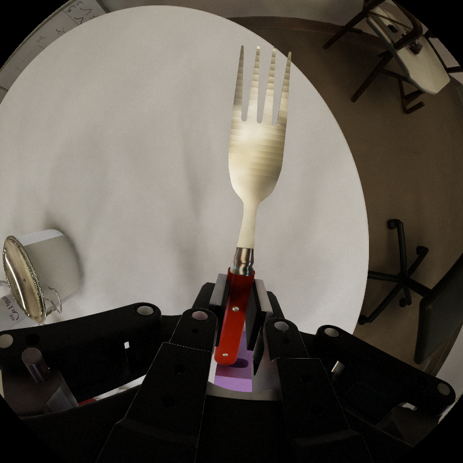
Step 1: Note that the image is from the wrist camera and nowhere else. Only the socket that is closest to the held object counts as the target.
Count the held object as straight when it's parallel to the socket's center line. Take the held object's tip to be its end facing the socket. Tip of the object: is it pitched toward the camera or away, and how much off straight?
Away, 11°

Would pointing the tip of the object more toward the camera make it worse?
No

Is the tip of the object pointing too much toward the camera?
No

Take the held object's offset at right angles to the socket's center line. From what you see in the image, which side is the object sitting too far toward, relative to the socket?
The left

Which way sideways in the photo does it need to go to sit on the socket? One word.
right

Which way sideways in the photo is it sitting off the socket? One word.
left

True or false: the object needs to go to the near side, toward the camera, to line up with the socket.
False
